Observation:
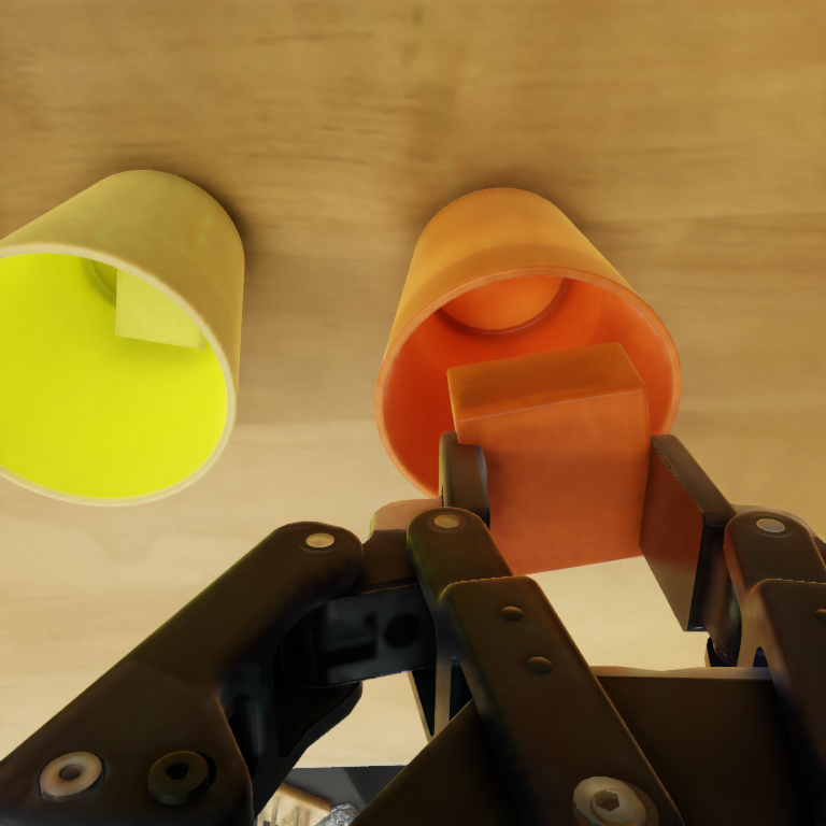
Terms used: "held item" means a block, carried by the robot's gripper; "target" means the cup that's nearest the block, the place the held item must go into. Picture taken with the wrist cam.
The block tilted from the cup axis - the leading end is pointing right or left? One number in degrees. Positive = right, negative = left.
-3
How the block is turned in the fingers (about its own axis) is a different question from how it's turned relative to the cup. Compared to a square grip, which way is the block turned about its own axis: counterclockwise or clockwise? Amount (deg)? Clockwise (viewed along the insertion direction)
10° counterclockwise
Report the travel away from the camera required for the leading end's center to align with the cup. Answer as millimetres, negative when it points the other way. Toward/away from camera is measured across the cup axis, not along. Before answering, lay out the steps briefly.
Leading end at (540, 430), cup at (527, 407)
Gap along the axis ≈ 24.1 mm
Pushed straight in, it lands at (527, 373)
Its miss has a component of 33.3 px closer to the camera
Scale that way ≈ 3.32 px/mm
Offset = 33.3 / 3.32 = 10.0 mm
=> +10.0
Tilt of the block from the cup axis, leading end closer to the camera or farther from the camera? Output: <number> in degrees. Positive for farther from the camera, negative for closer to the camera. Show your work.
If it were straight, the block would be seen about 37° from end-on
It's seen about 25° from end-on
Its back end leans 37 - 25 = 12° closer to the camera, so its leading end points farther from the camera
=> +12
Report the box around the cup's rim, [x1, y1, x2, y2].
[384, 276, 672, 515]
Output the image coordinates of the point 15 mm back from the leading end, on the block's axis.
(550, 459)
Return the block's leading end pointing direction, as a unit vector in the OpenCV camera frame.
[0.00, -0.38, 0.93]
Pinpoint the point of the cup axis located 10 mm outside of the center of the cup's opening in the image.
(532, 430)
